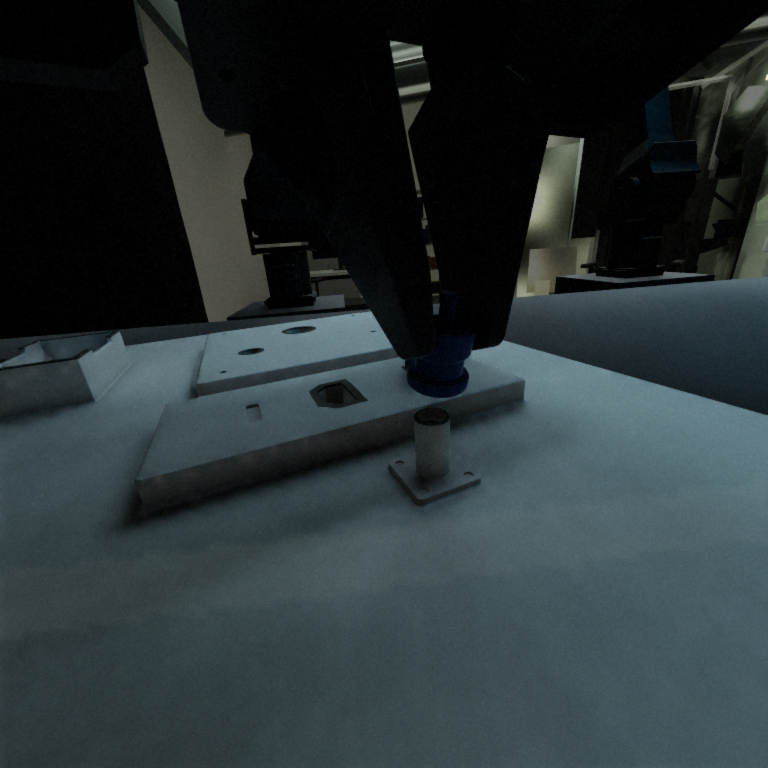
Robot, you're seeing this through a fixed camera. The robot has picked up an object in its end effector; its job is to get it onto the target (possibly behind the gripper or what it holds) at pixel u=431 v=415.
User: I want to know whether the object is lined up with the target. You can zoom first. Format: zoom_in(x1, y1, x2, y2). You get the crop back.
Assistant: zoom_in(340, 250, 580, 490)
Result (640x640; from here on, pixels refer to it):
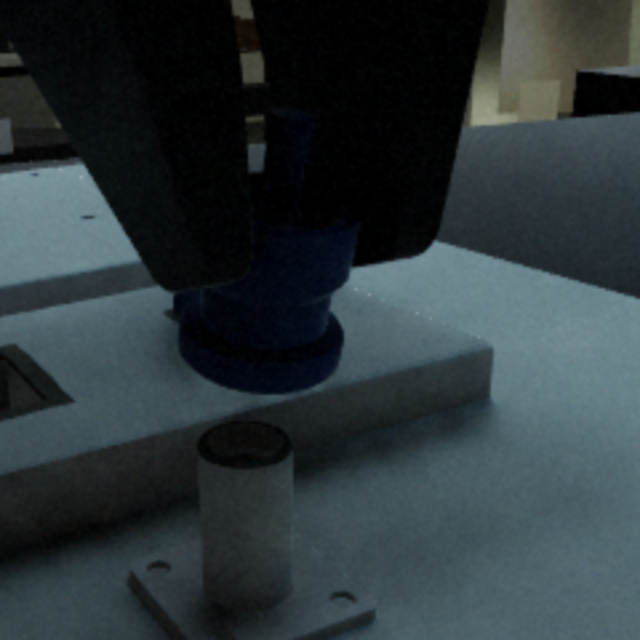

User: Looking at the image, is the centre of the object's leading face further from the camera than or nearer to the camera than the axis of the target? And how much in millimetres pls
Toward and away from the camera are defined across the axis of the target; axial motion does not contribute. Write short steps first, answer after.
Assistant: Bottom at (257,353), target at (244,440)
Gap along the axis ≈ 6.0 mm
Pushed straight on, it lands at (258,413)
Its miss has a component of 26.8 px further from the camera
Scale that way ≈ 4.88 px/mm
Offset = 26.8 / 4.88 = 5.5 mm
=> 5.5 mm further

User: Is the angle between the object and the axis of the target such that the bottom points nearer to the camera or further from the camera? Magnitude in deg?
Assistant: 9 degrees further
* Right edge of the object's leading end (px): (339,360)
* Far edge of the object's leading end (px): (258,314)
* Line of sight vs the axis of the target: 63 degrees
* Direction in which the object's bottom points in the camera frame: [-0.04, 0.85, 0.52]
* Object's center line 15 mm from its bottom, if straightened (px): (255,188)
